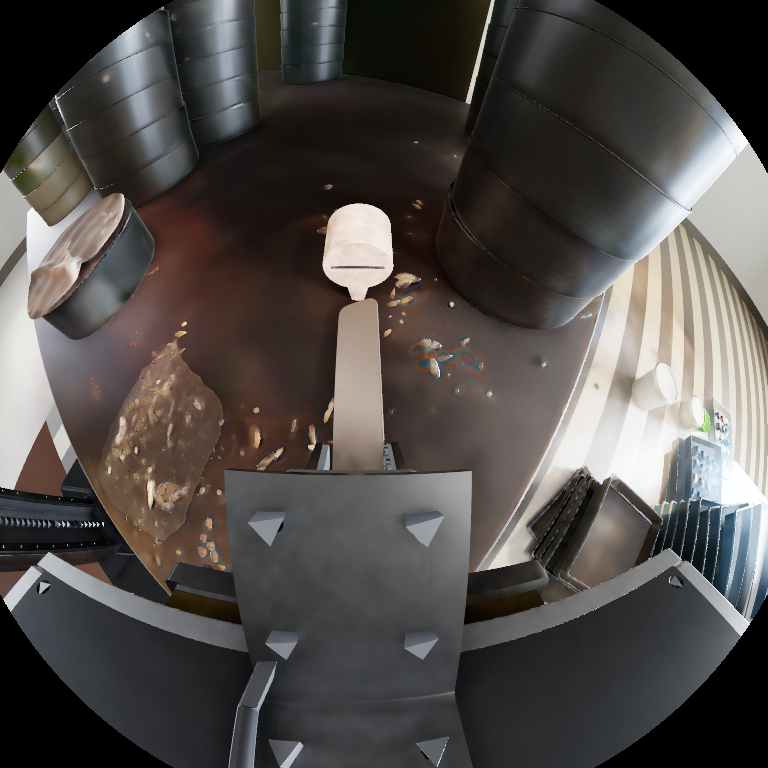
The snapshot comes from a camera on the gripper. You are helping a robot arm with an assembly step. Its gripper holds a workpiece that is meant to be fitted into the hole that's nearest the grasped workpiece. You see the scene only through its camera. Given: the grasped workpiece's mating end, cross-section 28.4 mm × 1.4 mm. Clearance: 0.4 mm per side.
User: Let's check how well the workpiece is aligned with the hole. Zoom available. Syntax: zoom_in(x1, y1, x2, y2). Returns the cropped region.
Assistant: zoom_in(250, 250, 480, 480)
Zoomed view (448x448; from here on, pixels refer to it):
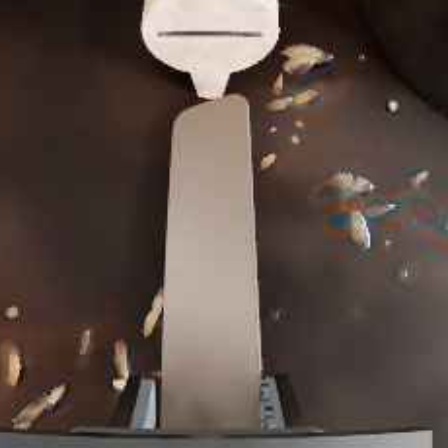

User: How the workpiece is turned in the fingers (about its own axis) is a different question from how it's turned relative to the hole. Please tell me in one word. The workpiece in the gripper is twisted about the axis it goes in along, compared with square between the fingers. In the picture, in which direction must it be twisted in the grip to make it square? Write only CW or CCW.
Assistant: CW

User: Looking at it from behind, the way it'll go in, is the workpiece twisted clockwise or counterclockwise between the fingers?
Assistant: counterclockwise

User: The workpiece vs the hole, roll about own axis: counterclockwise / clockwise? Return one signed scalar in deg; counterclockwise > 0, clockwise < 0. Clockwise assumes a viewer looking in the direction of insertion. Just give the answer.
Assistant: 26

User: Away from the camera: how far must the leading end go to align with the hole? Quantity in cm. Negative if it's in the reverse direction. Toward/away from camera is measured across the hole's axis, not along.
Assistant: -1.79

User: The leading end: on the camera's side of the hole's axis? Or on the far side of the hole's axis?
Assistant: far side

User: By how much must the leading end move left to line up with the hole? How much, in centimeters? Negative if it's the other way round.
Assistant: 0.05

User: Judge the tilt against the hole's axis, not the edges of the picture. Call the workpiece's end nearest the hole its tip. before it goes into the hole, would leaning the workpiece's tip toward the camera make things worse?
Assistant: no

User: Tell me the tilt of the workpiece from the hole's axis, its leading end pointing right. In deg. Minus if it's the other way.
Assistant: 0

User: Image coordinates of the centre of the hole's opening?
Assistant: (210, 33)

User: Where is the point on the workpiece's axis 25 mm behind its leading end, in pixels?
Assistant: (209, 159)

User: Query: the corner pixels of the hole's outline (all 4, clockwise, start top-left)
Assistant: (166, 31), (254, 32), (253, 36), (166, 36)

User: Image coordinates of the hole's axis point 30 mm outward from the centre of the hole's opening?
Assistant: (208, 105)

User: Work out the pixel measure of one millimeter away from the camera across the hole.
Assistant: 2.0

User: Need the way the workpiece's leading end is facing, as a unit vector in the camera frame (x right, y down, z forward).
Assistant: [-0.04, -0.89, 0.45]

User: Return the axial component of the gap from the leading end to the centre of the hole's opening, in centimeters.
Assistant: 1.57

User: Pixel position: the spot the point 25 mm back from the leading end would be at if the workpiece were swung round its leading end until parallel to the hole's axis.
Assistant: (208, 164)

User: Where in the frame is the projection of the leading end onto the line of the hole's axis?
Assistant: (209, 69)

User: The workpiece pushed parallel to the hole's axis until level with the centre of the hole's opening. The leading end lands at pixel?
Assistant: (210, 66)
